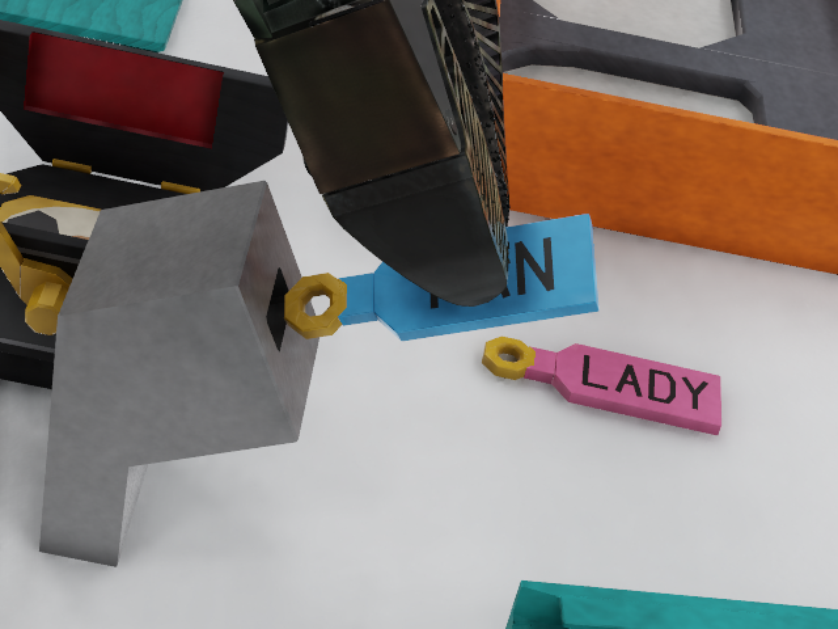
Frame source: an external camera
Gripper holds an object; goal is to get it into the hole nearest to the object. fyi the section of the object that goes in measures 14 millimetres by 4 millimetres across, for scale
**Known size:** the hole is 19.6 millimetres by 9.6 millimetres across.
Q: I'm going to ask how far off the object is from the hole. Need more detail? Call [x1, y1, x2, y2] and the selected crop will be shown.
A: [180, 190, 420, 430]
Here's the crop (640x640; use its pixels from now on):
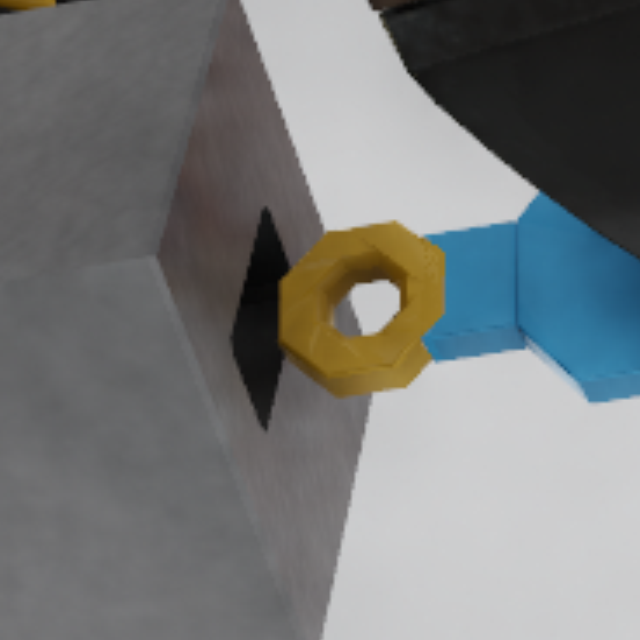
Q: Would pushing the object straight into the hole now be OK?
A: No. Turn the object 22° clockwise, as seen from its back end. Then push it straight in.
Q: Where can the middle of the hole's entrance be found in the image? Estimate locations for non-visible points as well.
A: [265, 316]
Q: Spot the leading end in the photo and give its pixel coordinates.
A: [284, 321]
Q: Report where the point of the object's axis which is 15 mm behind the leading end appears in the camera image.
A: [462, 293]
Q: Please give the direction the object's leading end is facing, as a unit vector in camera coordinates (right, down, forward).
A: [-0.97, 0.15, 0.21]
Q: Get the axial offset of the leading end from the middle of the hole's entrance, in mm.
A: 2
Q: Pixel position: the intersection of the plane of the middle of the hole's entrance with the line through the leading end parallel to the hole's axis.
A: [266, 324]
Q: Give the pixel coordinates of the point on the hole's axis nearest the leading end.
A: [282, 313]
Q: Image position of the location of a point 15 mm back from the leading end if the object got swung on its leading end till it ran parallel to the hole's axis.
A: [461, 292]
